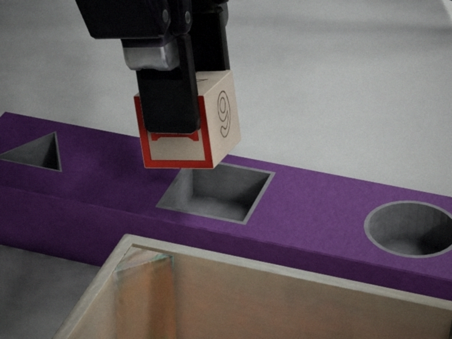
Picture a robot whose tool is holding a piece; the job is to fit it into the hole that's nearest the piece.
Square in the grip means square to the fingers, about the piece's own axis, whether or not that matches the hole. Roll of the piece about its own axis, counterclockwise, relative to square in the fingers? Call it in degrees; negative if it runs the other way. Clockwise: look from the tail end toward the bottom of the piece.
-1

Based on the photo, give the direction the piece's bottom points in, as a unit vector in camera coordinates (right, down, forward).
[0.13, 0.92, 0.36]

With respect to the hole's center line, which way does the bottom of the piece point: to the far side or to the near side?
near side

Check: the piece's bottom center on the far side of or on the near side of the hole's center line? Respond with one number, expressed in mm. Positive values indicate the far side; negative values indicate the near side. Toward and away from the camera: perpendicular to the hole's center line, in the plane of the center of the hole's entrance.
-2

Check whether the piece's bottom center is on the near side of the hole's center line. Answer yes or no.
yes

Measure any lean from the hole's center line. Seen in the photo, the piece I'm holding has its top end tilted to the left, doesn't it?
Yes

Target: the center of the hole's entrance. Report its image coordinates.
x=216, y=189

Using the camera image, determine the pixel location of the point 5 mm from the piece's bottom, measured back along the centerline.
x=192, y=142

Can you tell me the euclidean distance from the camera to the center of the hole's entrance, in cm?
52.6 cm

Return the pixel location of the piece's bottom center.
x=193, y=153

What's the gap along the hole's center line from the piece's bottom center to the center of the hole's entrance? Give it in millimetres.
18 mm

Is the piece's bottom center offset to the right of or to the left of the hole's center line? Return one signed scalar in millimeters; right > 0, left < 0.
-9

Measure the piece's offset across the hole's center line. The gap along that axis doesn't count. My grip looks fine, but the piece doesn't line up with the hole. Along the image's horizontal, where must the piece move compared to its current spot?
To the right of it.

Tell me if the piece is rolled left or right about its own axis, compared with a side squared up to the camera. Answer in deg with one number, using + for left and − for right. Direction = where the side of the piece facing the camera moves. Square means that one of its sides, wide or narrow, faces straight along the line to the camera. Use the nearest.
25

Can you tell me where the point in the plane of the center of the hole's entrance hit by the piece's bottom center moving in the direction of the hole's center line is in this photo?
x=194, y=191

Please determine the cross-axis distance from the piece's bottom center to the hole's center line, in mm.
9
